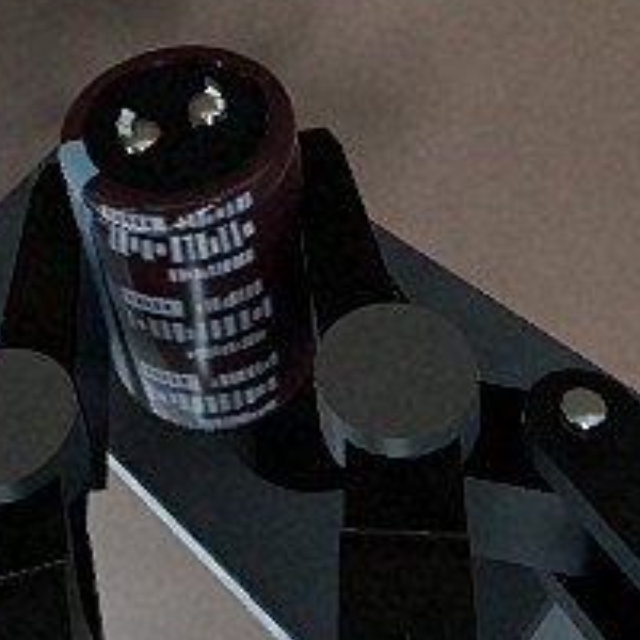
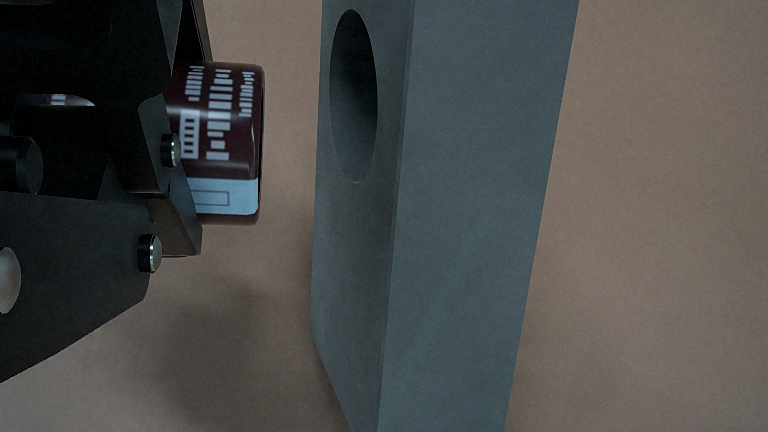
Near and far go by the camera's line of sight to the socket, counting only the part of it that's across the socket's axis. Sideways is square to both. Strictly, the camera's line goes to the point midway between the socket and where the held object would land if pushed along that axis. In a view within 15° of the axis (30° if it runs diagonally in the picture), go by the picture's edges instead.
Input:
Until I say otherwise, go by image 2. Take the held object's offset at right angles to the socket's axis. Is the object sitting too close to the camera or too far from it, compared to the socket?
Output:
Too close
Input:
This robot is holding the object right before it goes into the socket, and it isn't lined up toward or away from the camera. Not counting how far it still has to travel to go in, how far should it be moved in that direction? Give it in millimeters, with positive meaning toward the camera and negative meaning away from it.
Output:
-7 mm
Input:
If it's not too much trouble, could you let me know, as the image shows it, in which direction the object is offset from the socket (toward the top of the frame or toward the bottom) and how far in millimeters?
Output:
Toward the bottom of the frame, 9 mm
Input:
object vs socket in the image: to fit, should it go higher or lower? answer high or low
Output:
high
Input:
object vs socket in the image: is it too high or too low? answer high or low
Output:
low
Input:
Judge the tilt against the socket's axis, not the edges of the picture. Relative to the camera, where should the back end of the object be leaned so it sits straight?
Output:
Toward the camera
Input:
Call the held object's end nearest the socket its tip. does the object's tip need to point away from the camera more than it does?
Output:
yes
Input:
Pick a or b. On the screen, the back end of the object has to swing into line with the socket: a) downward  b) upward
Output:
a
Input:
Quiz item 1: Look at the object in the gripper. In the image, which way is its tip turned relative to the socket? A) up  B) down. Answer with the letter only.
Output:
B
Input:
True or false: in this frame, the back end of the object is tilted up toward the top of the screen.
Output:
True
